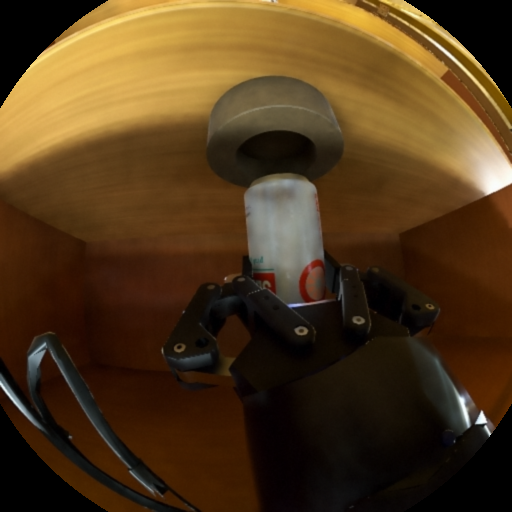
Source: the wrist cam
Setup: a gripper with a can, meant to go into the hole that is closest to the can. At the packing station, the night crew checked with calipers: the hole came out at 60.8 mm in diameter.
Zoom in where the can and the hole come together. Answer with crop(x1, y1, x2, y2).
crop(110, 50, 360, 300)
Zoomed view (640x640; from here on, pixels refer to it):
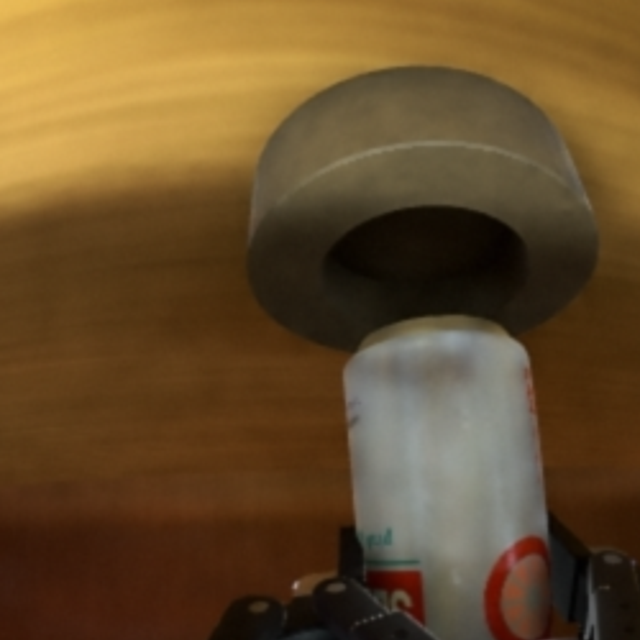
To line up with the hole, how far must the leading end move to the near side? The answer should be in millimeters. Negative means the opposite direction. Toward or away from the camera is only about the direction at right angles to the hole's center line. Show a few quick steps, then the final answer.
Leading end at [433, 341], hole at [426, 277]
Gap along the axis ≈ 9.9 mm
Pushed straight in, it lands at [429, 315]
Its miss has a component of 38.1 px to the far side
Scale that way ≈ 1.8 px/mm
Offset = 38.1 / 1.8 = 21.2 mm
Answer: 21.2
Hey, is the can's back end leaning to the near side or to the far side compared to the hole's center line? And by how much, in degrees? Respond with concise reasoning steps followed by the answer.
If it were straight, the can would be seen about 60° from end-on
It's seen about 71° from end-on
Its back end leans 71 - 60 = 11° to the far side, so its leading end points to the near side
Answer: far side, 11°
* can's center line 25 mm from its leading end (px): [441, 418]
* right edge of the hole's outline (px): [530, 269]
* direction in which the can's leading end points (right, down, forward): [-0.09, -1.00, -0.01]
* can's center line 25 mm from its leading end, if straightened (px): [441, 414]
